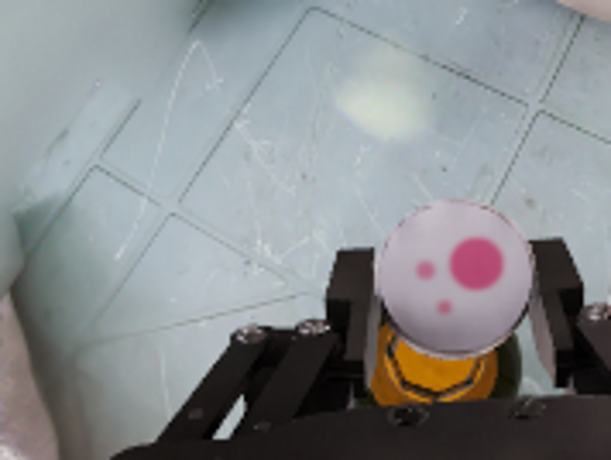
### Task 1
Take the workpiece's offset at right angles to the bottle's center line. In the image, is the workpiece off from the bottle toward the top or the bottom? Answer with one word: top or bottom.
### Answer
top
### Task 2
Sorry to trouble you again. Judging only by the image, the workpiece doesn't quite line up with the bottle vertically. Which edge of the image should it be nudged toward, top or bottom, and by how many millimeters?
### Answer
Bottom, 7.5 mm
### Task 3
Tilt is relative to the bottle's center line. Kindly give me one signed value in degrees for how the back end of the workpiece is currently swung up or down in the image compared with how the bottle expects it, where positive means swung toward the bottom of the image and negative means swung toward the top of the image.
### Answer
+6°
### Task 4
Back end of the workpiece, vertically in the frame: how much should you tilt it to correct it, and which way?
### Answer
6°, up
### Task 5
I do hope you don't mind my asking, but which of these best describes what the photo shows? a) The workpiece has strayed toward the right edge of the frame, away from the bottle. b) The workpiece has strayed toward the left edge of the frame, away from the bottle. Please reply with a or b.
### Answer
a
